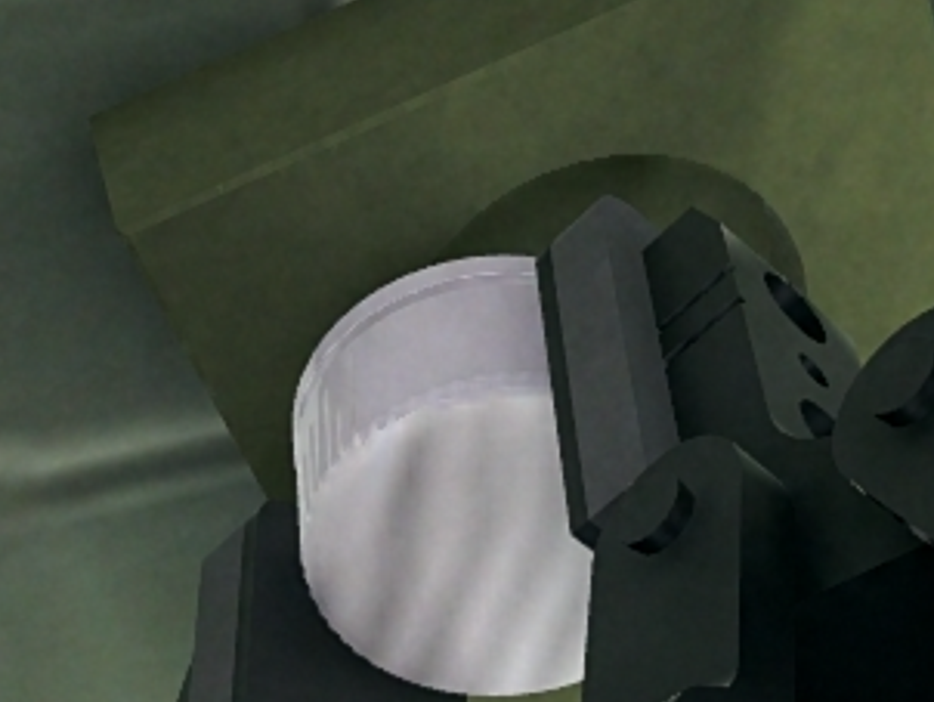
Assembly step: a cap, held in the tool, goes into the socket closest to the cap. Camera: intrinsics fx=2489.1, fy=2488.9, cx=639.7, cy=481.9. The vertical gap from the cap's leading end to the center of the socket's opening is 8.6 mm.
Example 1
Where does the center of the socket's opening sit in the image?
[606, 343]
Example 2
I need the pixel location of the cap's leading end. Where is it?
[492, 419]
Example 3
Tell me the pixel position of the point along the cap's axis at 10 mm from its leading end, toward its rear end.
[505, 499]
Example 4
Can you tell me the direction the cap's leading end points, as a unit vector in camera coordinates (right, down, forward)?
[-0.14, -0.63, 0.77]
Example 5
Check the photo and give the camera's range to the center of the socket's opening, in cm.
20.6 cm
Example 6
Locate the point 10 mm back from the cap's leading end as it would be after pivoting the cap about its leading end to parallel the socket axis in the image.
[524, 493]
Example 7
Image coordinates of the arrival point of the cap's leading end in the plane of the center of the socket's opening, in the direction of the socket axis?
[467, 360]
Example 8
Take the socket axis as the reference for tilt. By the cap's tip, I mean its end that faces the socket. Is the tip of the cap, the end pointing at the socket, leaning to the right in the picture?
Yes
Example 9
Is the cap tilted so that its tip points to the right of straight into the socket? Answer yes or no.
yes
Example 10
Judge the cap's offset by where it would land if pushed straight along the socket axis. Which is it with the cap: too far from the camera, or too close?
Too close to the camera, 4 mm.
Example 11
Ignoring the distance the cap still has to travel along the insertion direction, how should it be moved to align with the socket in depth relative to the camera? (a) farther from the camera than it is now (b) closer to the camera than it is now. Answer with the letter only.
a
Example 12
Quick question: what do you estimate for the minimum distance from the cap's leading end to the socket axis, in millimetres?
12
